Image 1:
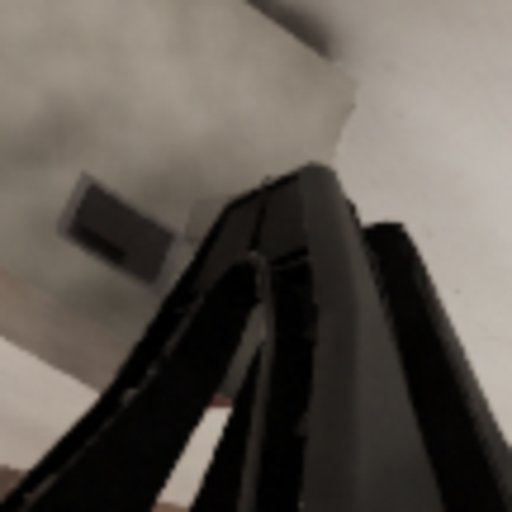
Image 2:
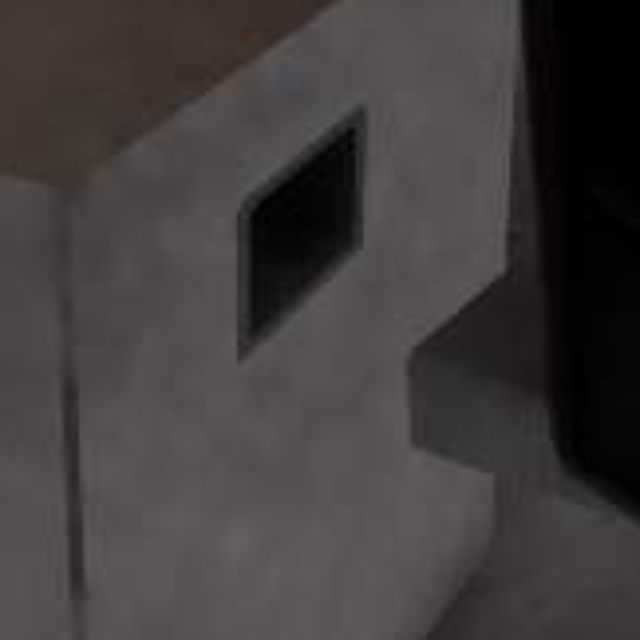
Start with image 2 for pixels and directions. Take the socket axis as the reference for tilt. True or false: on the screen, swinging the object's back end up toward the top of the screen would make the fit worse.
False
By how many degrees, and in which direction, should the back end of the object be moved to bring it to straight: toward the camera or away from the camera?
9.7°, away from the camera
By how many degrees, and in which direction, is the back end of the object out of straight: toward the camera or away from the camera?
9.7°, toward the camera
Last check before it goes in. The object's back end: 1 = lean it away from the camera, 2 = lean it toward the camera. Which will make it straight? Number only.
1
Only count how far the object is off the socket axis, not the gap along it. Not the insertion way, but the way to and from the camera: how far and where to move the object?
6.8 mm farther from the camera
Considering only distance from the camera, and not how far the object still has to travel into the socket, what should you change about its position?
Move it farther from the camera
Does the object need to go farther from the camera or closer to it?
Farther from the camera, by 6.8 mm.
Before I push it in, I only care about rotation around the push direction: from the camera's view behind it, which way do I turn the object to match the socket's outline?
Clockwise
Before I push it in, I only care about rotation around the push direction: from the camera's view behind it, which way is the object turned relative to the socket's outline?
Counterclockwise
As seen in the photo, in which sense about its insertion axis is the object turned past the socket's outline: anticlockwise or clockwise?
anticlockwise
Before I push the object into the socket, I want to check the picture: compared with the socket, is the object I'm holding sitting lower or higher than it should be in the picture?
lower
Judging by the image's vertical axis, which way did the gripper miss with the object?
Down
